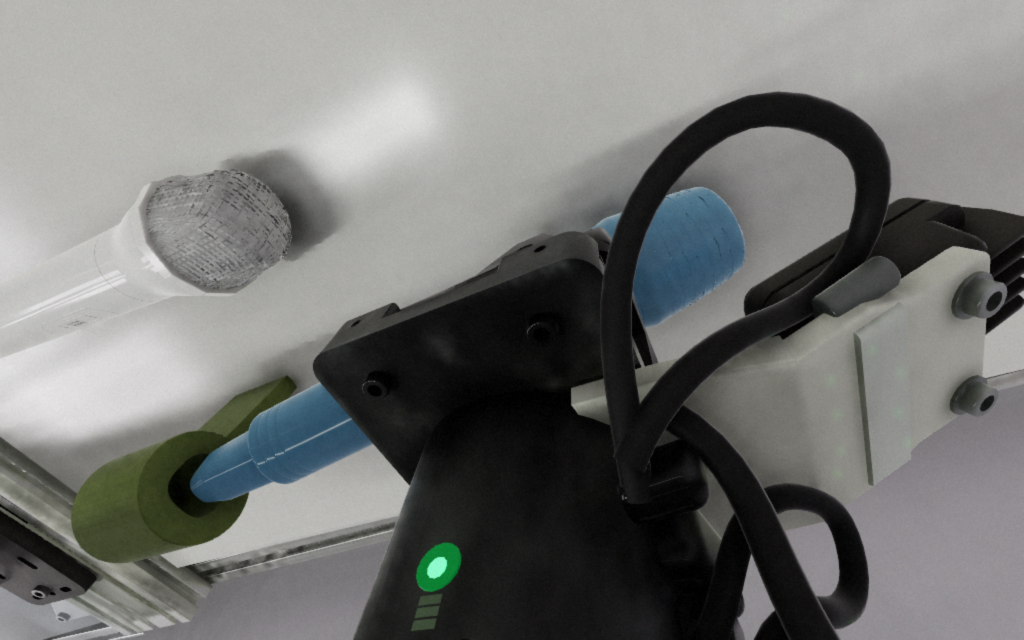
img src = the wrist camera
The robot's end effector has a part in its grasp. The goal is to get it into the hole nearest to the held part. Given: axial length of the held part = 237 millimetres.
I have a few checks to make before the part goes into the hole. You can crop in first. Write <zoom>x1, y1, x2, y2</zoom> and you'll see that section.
<zoom>120, 380, 360, 620</zoom>
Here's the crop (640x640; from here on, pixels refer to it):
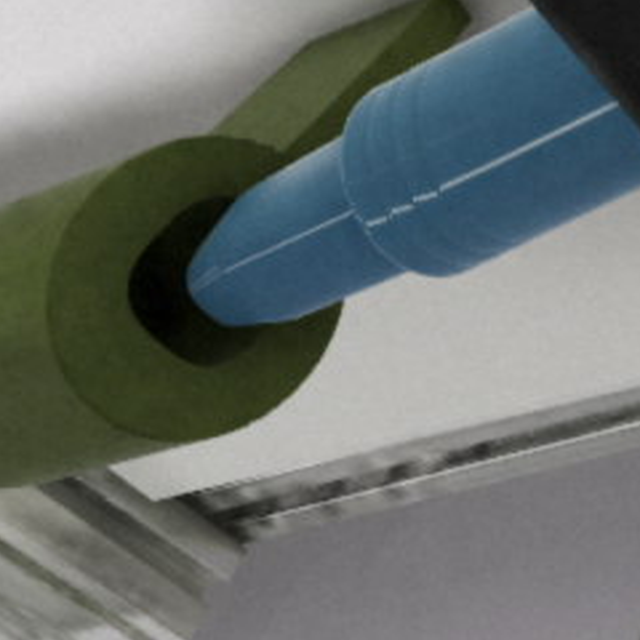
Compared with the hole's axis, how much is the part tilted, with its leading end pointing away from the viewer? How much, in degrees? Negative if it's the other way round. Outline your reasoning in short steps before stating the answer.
If it were straight, the part would be seen about 35° from end-on
It's seen about 47° from end-on
Its tail end leans 47 - 35 = 12° away from the viewer, so its leading end points toward the viewer
So: -12
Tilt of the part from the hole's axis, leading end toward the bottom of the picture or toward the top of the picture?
Down
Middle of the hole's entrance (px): (216, 279)
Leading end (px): (231, 273)
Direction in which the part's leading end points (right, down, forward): [-0.89, 0.44, 0.08]
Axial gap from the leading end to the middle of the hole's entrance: 3.5 mm
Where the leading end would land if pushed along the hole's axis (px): (216, 278)
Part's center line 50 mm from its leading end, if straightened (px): (466, 197)
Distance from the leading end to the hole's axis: 0.1 mm
